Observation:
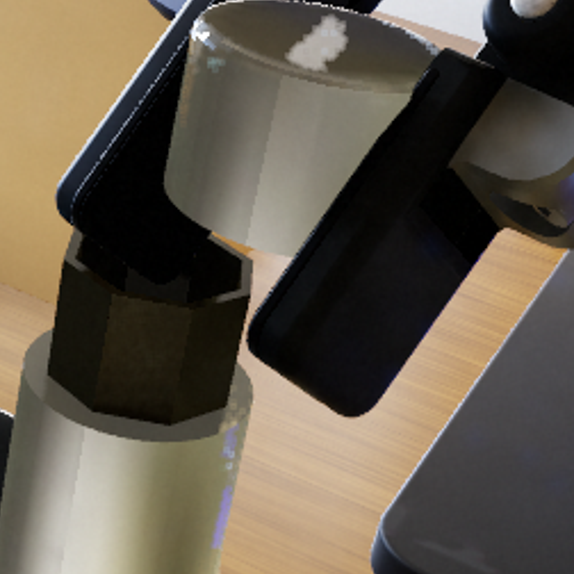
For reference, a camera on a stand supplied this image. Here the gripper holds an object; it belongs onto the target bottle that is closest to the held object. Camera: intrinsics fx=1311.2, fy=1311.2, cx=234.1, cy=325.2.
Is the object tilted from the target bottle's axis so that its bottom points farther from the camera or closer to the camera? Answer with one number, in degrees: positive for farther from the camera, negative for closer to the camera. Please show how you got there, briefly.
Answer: Bottom at [293, 201]
10 mm back along its center line: [310, 121]
If it were straight, that would be at [311, 121]
The difference has a component of 0.3 px closer to the camera
At about 2.86 px/mm, that's 0.3 / 2.86 = 0.1 mm
Its top leans asin(0.1 / 10) = 1° that way, so its bottom points farther from the camera
So: 1

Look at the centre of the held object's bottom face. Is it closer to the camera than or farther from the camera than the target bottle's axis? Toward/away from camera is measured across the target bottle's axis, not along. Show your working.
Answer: Bottom at [293, 201], target bottle at [161, 259]
Gap along the axis ≈ 13.9 mm
Pushed straight on, it lands at [269, 304]
Its miss has a component of 22.0 px closer to the camera
Scale that way ≈ 3.55 px/mm
Offset = 22.0 / 3.55 = 6.2 mm
So: closer
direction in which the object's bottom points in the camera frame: [-0.18, 0.86, 0.48]
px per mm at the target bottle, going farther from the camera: 3.5
